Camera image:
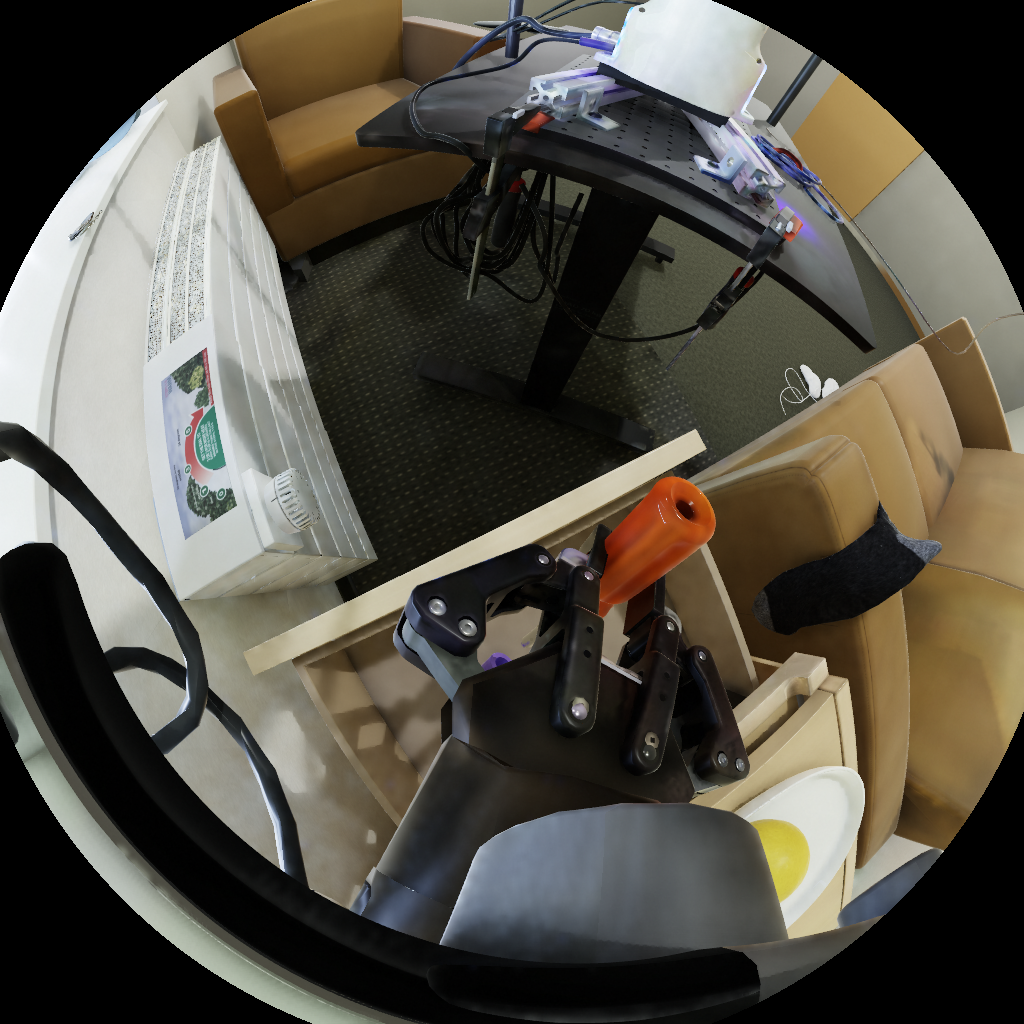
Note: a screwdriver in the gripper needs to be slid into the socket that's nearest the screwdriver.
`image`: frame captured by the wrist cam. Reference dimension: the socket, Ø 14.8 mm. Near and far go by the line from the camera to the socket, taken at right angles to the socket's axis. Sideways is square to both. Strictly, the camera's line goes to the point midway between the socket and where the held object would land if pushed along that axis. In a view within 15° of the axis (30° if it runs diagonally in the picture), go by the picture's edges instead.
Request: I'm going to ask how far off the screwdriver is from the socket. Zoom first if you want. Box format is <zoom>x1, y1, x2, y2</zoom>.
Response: <zoom>480, 600, 580, 700</zoom>
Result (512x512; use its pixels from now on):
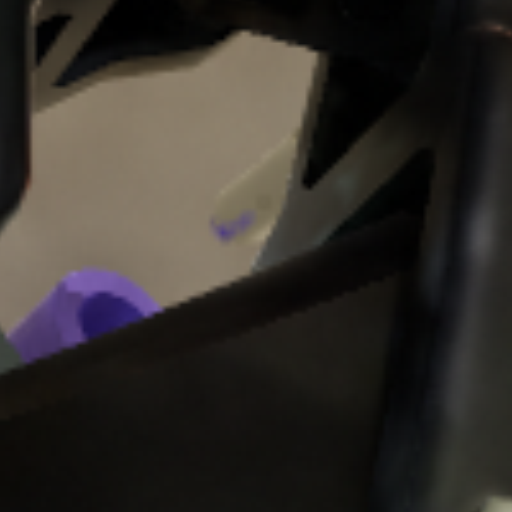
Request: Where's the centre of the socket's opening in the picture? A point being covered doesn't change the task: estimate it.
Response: (117, 330)
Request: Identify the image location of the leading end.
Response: (217, 234)
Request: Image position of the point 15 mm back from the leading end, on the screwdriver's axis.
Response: (252, 207)
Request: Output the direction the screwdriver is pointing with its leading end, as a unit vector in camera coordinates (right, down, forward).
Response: [-0.31, 0.56, 0.77]
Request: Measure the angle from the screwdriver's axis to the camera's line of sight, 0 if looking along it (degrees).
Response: 25.0
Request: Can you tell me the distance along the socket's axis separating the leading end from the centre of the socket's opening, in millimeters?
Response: 29.2
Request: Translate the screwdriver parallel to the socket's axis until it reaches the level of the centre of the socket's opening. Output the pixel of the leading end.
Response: (111, 334)
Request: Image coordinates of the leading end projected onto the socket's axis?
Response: (223, 230)
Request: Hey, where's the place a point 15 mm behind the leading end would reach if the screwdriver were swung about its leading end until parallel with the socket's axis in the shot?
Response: (276, 177)
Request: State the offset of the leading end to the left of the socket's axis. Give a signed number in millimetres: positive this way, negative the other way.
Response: 0.3
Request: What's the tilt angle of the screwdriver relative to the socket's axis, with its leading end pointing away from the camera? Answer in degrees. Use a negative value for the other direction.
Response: 28.4
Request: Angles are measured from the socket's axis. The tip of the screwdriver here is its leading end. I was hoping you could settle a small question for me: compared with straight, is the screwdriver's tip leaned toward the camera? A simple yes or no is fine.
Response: No
